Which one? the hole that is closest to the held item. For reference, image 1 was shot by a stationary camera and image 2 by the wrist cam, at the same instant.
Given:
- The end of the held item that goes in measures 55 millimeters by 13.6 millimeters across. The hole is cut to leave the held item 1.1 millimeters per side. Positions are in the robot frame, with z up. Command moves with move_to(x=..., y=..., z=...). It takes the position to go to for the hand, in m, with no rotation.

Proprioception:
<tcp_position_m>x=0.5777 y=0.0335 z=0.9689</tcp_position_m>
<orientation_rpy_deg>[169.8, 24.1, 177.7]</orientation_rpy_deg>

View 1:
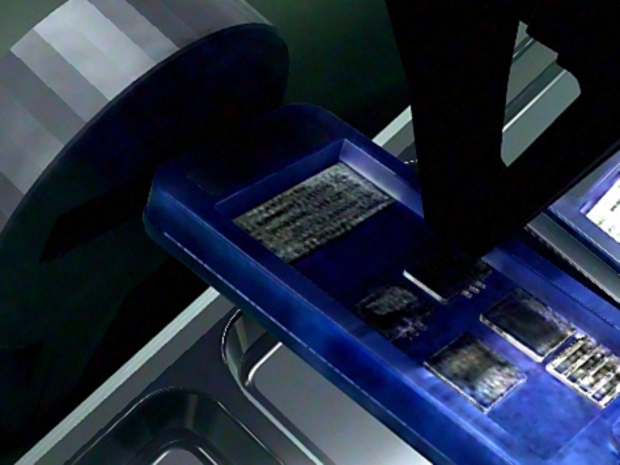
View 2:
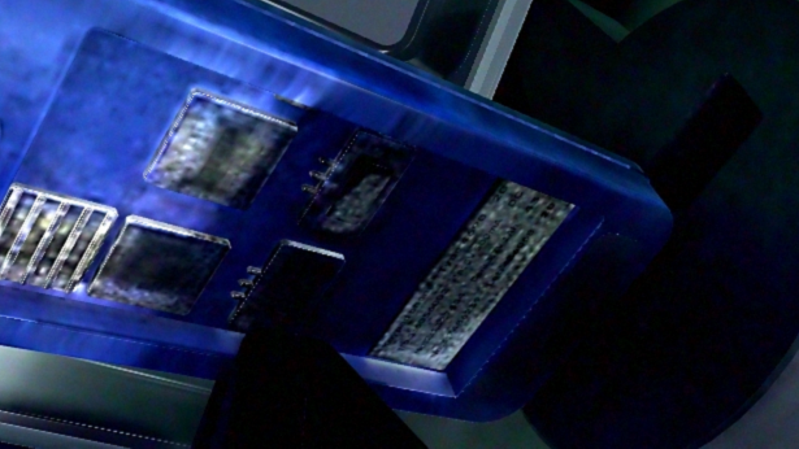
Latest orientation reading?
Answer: [169.8, 24.1, 177.7]

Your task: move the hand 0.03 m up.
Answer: move_to(x=0.5777, y=0.0335, z=0.9989)
